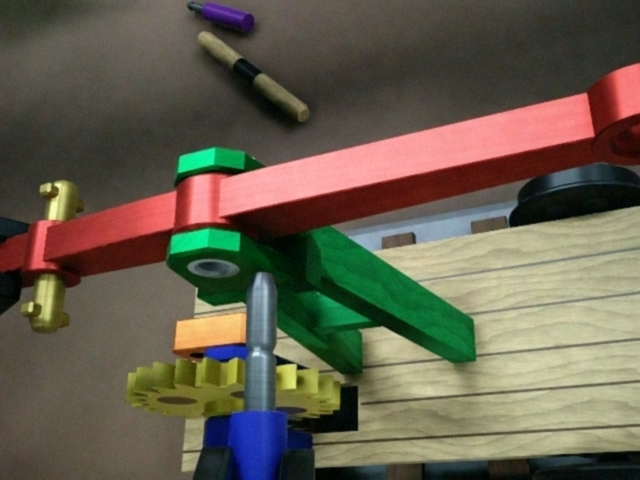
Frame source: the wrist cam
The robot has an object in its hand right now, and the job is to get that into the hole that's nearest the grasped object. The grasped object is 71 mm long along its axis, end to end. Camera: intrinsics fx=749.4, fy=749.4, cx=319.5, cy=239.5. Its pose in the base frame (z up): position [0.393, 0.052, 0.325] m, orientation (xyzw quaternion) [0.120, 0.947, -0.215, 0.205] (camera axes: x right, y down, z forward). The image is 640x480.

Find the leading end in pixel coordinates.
(262, 274)
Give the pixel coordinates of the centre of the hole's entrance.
(213, 268)
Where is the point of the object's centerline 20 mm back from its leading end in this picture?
(260, 361)
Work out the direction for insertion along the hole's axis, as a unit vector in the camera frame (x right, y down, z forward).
[0.01, -0.92, 0.39]
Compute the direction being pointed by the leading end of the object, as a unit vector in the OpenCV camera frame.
[0.00, -0.96, 0.29]
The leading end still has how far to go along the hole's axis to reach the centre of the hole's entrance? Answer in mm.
1 mm
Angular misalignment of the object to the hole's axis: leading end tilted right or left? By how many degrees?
1 degree left
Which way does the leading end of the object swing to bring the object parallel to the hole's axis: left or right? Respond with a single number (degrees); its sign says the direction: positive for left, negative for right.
-1
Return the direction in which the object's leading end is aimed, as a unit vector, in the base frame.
[-0.20, -0.97, 0.10]
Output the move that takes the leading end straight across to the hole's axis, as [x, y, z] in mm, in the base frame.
[9.7, -1.6, 5.7]
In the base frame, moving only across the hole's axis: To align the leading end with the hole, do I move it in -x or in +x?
+x
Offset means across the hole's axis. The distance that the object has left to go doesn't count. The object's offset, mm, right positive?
11 mm
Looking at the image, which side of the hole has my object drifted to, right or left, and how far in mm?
Right, 11 mm
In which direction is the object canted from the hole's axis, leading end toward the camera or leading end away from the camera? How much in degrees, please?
6 degrees toward
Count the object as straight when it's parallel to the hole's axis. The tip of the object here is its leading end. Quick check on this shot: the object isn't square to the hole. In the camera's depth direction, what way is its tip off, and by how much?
Toward the camera, 6°
